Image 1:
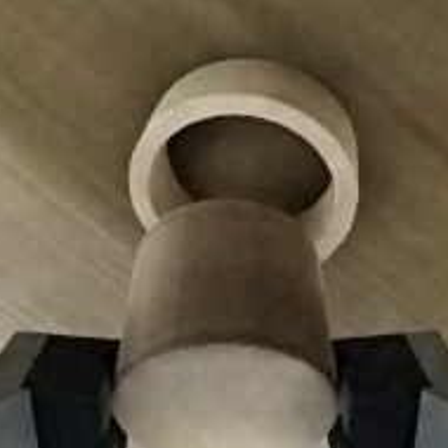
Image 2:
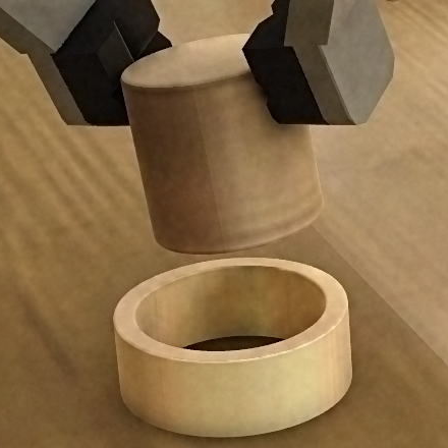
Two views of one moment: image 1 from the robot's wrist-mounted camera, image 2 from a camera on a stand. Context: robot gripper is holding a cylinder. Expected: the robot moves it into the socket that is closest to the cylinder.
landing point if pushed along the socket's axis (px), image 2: (245, 297)
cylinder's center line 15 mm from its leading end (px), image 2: (223, 139)
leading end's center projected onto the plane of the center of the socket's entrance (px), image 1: (239, 217)
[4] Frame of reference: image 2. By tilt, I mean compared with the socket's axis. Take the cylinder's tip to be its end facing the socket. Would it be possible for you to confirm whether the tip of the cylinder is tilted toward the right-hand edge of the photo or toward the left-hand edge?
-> It is tilted toward the right-hand edge.
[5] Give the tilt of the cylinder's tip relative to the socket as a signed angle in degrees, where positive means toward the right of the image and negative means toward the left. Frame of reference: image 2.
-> +6°
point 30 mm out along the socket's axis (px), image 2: (217, 142)
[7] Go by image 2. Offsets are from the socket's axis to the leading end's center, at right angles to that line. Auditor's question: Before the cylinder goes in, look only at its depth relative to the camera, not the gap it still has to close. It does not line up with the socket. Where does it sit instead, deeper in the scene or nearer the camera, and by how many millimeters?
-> Deeper in the scene, 3 mm
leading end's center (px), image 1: (227, 268)
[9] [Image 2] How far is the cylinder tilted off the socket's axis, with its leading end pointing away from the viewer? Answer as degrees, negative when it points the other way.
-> -5
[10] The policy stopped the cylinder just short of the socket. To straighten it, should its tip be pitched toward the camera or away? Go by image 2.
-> Its tip should be pitched away from the camera.
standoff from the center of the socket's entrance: 14 mm
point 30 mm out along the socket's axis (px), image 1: (211, 322)
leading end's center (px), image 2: (239, 224)
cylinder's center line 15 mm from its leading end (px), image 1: (226, 337)
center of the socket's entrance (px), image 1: (241, 198)
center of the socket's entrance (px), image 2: (230, 307)
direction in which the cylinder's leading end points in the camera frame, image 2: [0.17, 0.90, 0.40]
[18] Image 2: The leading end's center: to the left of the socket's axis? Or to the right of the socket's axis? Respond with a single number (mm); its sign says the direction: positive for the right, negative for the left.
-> 3
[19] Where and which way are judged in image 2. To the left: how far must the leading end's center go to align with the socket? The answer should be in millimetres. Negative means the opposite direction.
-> 3
